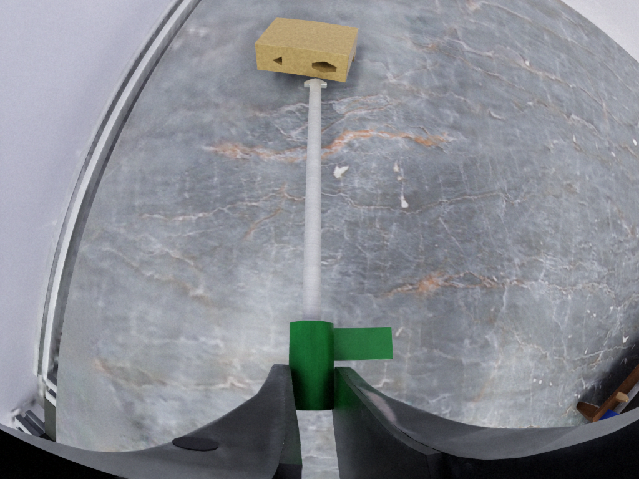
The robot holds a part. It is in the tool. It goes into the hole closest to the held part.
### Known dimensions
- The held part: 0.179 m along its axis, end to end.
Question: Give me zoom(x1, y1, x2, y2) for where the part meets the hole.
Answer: zoom(250, 40, 350, 140)
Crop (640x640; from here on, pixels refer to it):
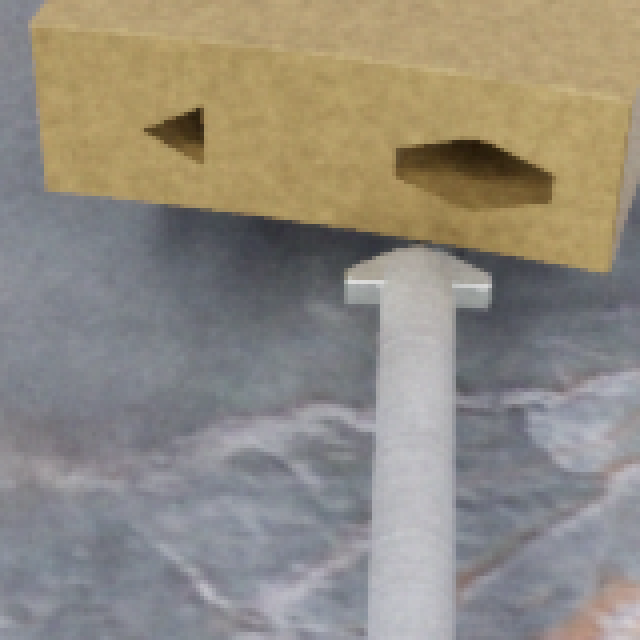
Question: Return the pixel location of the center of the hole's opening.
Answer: (473, 175)
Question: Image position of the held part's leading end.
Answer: (418, 258)
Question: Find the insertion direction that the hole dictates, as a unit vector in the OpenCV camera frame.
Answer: [0.22, -0.88, 0.42]
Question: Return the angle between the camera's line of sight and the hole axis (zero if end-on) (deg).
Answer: 34.3°
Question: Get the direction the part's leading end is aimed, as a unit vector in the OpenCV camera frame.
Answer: [0.00, -0.90, 0.44]
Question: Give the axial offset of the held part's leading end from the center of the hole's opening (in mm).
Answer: 3.0 mm
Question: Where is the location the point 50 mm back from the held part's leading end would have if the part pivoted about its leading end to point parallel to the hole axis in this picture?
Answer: (278, 595)
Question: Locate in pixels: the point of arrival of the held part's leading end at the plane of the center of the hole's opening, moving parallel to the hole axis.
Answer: (425, 242)
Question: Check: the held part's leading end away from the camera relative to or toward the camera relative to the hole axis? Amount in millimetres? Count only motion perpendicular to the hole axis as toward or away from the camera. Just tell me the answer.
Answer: away, 10.0 mm
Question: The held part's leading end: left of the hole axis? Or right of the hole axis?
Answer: left
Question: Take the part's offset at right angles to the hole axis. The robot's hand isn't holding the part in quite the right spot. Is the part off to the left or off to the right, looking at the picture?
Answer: It's off to the left.
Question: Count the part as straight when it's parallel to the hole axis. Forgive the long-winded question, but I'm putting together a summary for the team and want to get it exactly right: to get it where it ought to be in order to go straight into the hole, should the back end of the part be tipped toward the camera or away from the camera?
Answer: Away
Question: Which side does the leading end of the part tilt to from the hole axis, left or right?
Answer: left
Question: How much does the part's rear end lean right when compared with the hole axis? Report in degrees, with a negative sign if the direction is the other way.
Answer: +11.9
